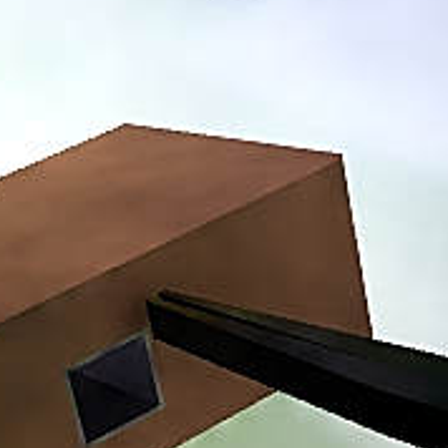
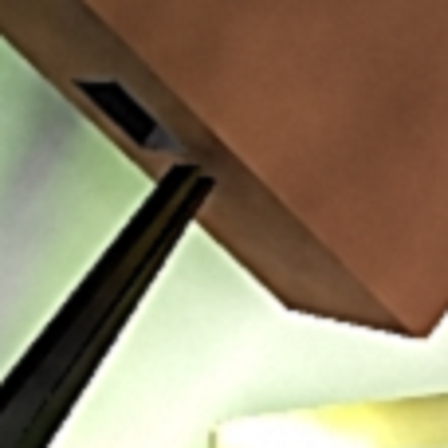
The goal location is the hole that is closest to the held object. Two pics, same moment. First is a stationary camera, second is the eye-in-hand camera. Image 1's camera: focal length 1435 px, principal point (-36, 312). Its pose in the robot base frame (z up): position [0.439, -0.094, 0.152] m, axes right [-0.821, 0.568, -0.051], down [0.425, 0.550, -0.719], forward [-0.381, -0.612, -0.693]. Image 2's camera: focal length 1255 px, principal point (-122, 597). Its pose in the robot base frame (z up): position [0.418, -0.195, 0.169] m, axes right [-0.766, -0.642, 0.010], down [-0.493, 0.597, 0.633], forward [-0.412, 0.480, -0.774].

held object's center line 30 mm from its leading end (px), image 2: (26, 411)
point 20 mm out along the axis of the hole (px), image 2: (18, 273)
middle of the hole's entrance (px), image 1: (115, 389)

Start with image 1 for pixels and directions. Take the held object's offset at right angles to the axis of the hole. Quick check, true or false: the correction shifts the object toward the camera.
True

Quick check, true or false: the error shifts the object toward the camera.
False
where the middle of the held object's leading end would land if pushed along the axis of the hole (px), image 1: (149, 311)
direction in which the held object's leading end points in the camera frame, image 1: [-0.50, -0.20, 0.84]
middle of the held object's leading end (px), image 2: (195, 171)
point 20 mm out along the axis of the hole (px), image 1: (231, 437)

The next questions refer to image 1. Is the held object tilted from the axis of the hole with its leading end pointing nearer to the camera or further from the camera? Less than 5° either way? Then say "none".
none

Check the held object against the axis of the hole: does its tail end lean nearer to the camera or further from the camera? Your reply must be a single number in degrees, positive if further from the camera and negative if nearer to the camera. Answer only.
1
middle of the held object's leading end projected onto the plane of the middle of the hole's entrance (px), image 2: (204, 158)
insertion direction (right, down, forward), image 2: [0.58, -0.81, -0.11]
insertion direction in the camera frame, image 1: [-0.49, -0.19, 0.85]

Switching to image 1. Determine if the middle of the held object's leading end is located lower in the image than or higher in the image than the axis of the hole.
higher

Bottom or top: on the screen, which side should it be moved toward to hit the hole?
bottom
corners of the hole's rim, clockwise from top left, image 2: (75, 83), (116, 81), (184, 148), (141, 147)
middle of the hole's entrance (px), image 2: (129, 115)
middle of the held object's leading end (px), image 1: (158, 314)
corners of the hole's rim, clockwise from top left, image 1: (67, 372), (143, 334), (160, 405), (86, 445)
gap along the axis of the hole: 1.6 mm
